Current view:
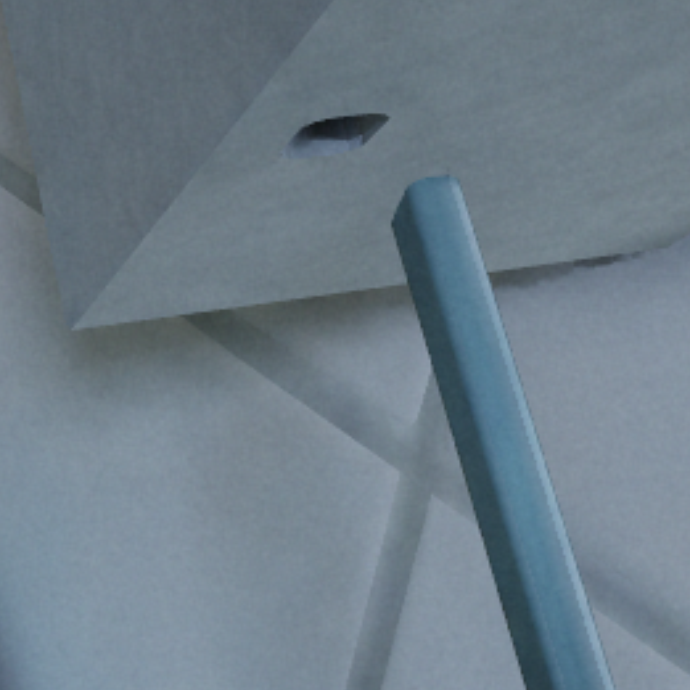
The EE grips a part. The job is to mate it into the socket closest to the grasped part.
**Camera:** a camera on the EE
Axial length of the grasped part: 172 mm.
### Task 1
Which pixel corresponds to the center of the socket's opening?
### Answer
[332, 136]
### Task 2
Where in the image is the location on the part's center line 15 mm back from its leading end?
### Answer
[514, 501]
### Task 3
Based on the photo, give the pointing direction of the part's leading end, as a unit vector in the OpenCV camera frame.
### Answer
[-0.24, -0.89, 0.38]
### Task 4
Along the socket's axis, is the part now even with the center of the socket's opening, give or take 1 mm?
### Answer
no
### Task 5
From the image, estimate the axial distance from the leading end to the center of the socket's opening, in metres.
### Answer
0.0048
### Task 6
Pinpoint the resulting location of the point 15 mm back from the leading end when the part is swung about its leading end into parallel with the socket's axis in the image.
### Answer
[495, 528]
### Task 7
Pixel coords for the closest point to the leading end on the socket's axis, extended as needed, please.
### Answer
[353, 235]
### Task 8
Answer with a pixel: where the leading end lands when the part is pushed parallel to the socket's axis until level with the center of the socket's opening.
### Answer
[403, 102]
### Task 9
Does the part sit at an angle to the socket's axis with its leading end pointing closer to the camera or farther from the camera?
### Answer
farther
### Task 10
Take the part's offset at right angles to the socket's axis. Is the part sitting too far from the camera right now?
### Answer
No
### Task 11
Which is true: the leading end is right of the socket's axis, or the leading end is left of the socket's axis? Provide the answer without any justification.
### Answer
right
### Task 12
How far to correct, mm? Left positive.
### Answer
3.5 mm
